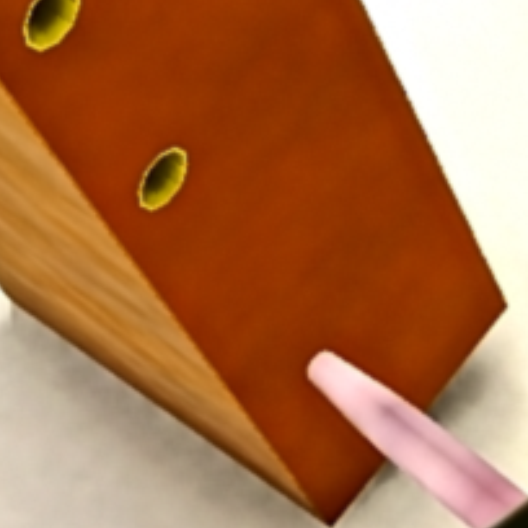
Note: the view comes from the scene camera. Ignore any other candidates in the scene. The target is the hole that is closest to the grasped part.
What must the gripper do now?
Tilt the grasped part's tail end 4 degrees up in the image and 9 degrees away from the camera, pivoting on its leading end. Move the grasped part 5 mm up in the image and 3 mm away from the camera. Then push it straight in.

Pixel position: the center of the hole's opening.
[163, 179]

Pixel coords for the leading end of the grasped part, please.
[320, 365]

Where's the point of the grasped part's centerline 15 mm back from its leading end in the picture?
[452, 473]

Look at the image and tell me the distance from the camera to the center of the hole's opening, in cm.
21.9 cm

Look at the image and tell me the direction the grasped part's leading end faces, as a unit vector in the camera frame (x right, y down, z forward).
[-0.60, -0.53, 0.60]

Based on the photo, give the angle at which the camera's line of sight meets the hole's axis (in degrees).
59 degrees

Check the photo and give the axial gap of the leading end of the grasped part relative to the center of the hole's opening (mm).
22 mm

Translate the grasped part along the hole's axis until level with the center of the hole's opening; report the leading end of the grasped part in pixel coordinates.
[112, 225]
